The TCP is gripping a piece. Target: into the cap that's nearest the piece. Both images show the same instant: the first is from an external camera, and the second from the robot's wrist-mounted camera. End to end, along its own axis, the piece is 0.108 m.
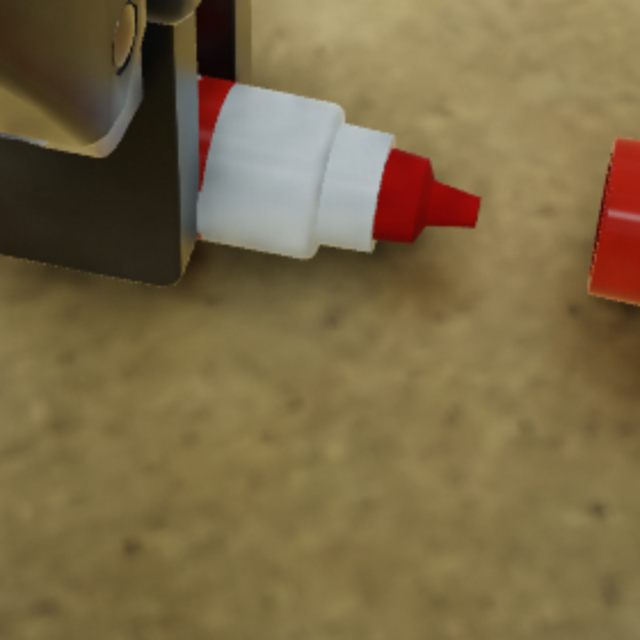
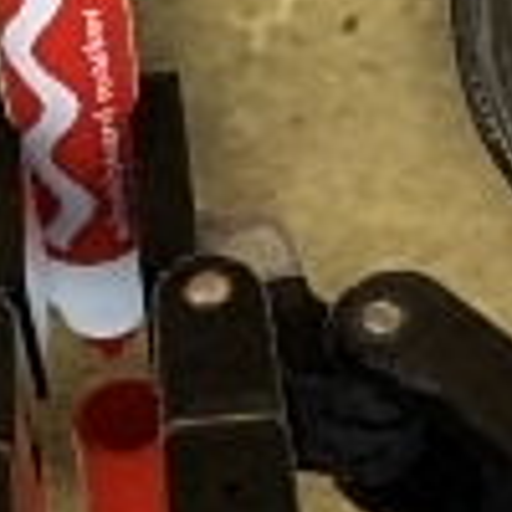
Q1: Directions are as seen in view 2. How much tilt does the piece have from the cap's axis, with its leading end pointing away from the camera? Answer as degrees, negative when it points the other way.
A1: 1
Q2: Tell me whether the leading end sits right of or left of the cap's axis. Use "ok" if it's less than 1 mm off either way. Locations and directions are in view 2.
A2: ok
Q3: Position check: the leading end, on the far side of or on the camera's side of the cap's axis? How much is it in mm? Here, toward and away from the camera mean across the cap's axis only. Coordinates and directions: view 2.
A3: far side, 2.6 mm
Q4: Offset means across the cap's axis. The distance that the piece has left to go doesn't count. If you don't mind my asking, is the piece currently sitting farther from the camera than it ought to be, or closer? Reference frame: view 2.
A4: farther
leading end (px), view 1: (478, 212)
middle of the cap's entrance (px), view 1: (601, 214)
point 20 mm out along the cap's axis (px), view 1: (408, 180)
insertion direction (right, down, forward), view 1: [0.98, 0.18, -0.01]
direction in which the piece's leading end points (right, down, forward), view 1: [0.98, 0.19, 0.00]
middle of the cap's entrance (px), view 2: (124, 417)
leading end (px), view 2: (112, 351)
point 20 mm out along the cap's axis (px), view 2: (110, 329)
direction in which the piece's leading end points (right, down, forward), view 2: [0.13, 0.71, 0.70]
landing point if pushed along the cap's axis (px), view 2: (121, 404)
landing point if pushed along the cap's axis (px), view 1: (597, 234)
